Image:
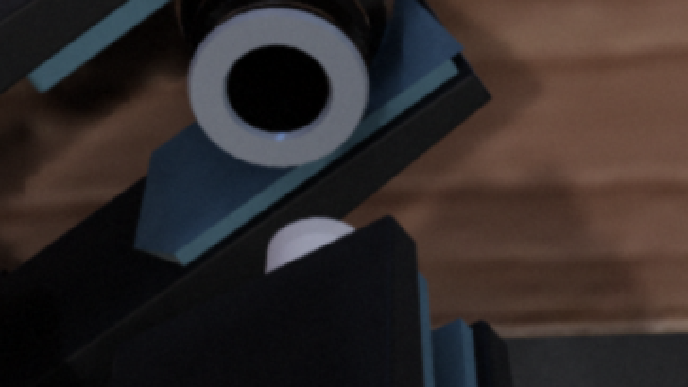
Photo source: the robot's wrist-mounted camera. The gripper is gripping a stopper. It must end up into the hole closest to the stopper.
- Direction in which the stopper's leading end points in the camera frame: [0.05, -0.62, 0.78]
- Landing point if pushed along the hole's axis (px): (321, 139)
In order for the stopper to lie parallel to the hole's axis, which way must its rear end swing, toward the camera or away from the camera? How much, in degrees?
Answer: Toward, 9°
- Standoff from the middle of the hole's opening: 21.1 mm
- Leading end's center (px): (318, 254)
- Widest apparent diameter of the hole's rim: 105 px
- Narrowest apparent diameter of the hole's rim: 90 px
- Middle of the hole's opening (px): (277, 93)
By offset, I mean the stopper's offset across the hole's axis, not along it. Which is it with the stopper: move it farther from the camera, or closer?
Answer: Move it closer to the camera, 5.5 mm.
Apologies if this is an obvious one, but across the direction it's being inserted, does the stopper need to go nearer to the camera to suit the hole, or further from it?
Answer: nearer
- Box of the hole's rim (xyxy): [224, 47, 329, 137]
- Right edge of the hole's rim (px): (329, 95)
